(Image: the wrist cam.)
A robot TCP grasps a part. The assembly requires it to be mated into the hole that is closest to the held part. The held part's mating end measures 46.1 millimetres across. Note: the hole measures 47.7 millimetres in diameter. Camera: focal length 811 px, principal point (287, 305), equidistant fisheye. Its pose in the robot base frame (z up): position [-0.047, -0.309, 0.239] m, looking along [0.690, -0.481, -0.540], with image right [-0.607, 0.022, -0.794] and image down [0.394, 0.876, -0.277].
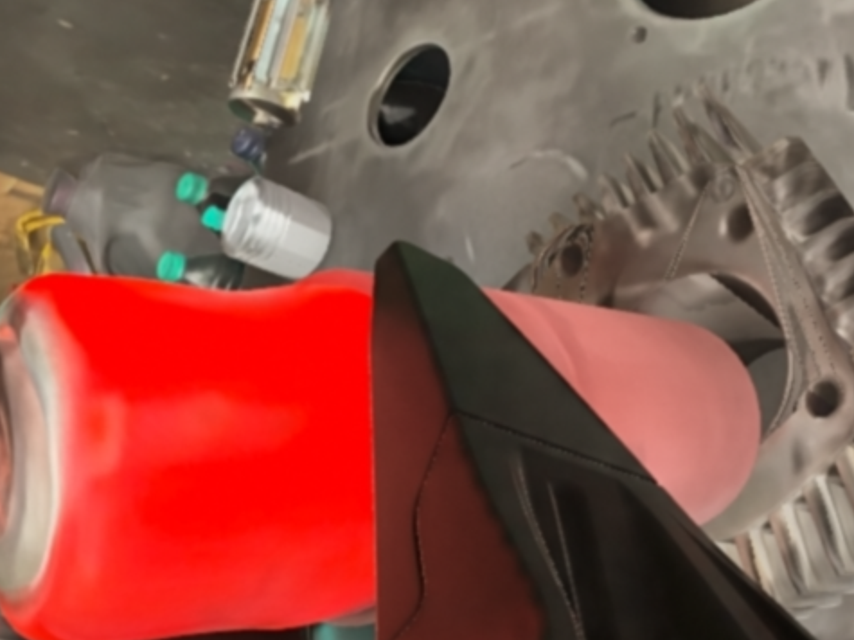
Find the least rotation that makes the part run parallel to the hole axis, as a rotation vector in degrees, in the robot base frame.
[12, -2, 0]

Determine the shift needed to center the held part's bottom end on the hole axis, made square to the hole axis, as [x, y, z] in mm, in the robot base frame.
[-6.0, -12.2, 0.0]

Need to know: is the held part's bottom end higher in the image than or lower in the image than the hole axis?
Lower

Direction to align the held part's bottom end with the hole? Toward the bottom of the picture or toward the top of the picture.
Up

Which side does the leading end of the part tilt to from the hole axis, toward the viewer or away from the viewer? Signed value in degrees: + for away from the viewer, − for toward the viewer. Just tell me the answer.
6

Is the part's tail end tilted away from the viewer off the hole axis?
No

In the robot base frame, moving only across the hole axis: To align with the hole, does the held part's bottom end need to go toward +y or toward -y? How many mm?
12 mm -y

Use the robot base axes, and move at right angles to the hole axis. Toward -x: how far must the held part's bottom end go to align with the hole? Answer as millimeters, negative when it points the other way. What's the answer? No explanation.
6

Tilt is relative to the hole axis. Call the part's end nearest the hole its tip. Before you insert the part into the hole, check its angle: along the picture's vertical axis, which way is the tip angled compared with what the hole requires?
Up

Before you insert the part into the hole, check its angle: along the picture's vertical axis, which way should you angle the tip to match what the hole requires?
Down

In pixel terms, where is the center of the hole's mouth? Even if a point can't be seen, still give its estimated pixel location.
(690, 373)

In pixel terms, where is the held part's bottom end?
(663, 426)

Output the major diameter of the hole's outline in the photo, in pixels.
209

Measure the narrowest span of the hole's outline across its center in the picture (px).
177

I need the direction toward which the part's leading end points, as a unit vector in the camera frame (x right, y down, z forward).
[0.80, 0.08, 0.60]

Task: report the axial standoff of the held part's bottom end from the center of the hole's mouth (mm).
8

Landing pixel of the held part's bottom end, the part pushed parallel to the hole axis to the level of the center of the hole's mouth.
(679, 432)

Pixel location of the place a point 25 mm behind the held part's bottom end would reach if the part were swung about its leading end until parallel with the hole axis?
(605, 405)

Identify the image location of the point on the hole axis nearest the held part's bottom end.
(675, 365)

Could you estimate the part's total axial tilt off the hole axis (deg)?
12
